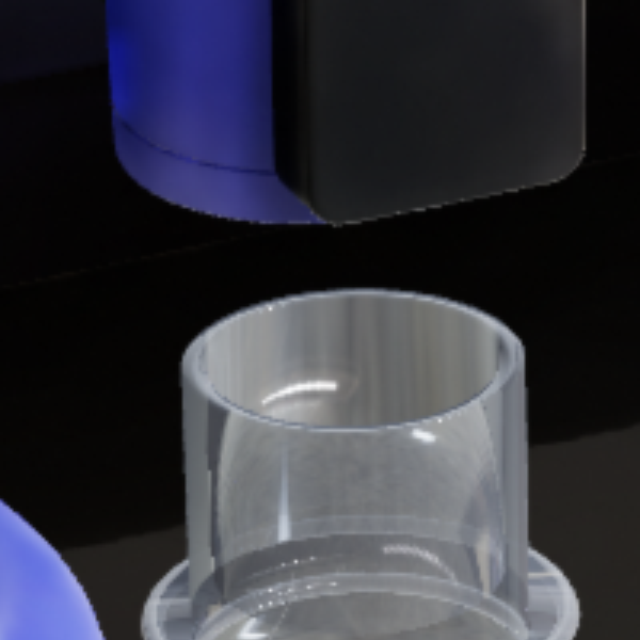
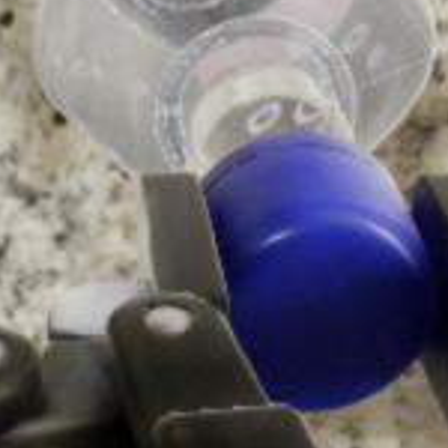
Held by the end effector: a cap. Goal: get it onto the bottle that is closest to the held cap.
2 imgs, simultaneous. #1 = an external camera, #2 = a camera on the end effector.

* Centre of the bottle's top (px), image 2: (272, 165)
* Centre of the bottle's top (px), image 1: (353, 361)
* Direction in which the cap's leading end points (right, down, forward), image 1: [0.05, 0.90, 0.43]
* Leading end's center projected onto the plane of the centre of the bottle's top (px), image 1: (332, 367)
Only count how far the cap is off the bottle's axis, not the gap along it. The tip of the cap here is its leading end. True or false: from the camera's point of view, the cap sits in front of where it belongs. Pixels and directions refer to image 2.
False
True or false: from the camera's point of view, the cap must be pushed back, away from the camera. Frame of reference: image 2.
False
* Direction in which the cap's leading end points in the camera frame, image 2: [-0.01, -0.49, 0.87]
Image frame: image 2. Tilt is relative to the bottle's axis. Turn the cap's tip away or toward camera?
away
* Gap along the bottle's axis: 19 mm
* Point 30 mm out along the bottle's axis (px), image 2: (302, 260)
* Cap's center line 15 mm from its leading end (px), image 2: (309, 292)
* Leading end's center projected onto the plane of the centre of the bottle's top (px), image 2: (273, 176)
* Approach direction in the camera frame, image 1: [0.01, 0.91, 0.41]
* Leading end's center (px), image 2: (291, 234)
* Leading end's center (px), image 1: (325, 132)
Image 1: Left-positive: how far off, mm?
2 mm
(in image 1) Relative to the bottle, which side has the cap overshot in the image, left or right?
Left
